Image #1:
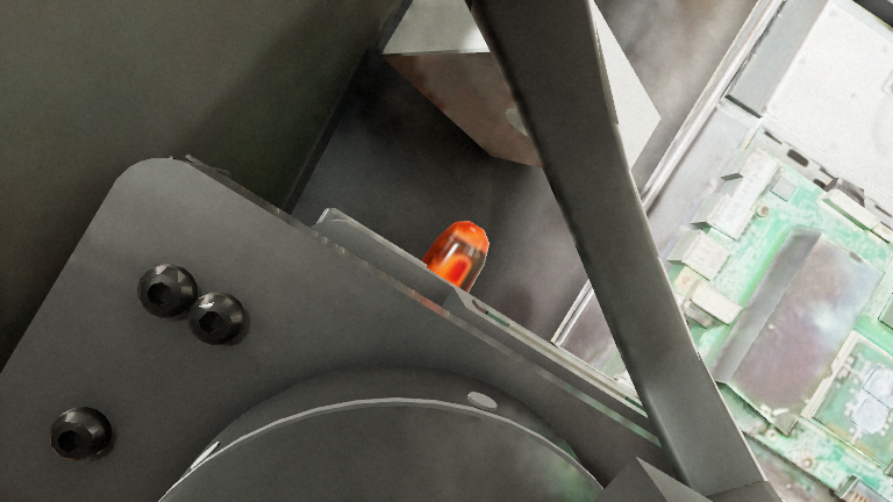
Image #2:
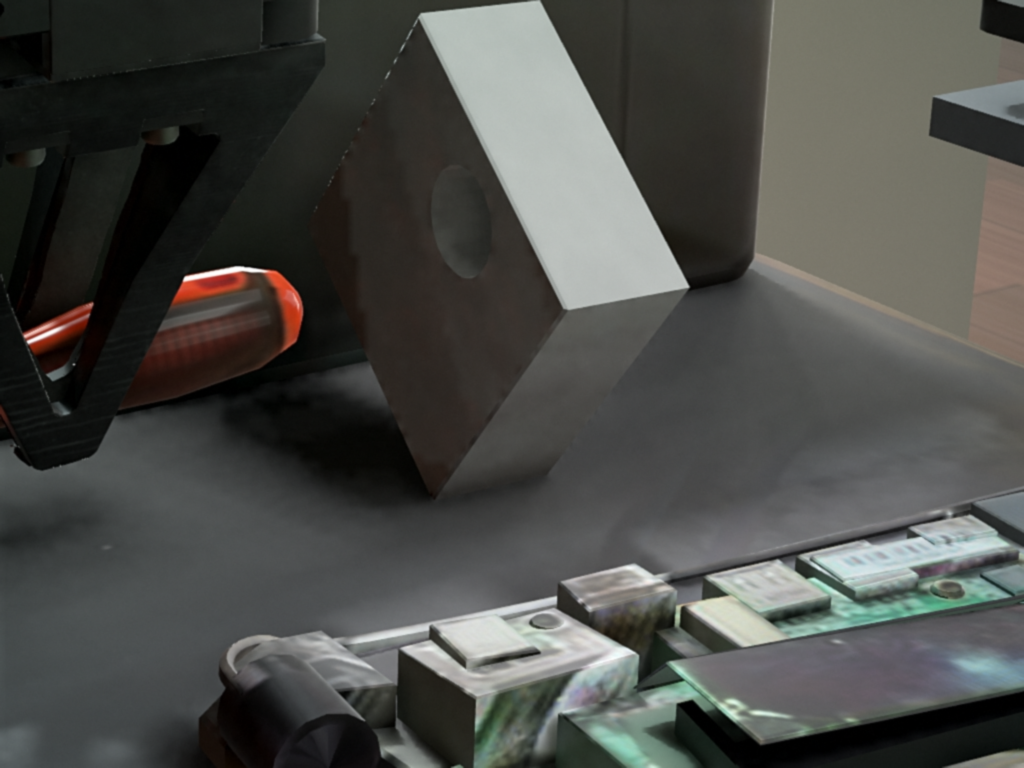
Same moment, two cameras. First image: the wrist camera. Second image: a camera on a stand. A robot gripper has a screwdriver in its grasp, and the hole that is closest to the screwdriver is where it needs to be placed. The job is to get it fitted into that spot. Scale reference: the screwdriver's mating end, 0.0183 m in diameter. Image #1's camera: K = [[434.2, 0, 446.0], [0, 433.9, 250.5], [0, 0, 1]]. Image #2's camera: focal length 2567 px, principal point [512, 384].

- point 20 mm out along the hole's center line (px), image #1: [500, 184]
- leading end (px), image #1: [476, 225]
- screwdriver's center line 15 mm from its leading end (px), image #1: [452, 264]
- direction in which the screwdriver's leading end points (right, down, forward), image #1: [0.53, -0.84, -0.09]

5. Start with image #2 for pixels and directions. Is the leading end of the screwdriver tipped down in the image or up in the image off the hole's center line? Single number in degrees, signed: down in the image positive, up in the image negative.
-4.9

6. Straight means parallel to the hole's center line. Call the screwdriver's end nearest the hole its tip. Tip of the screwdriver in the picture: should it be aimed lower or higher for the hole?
lower

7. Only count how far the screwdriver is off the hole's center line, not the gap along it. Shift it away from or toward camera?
Toward

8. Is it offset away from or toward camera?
Away
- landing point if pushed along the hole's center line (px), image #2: [460, 275]
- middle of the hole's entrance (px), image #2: [460, 221]
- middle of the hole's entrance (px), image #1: [534, 128]

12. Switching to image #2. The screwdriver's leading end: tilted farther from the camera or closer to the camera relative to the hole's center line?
closer

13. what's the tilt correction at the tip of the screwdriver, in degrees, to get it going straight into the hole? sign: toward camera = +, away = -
-3.2°
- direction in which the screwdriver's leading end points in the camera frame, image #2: [0.85, -0.25, 0.46]
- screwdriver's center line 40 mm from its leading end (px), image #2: [78, 362]
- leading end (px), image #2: [295, 304]
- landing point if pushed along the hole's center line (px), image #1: [529, 137]
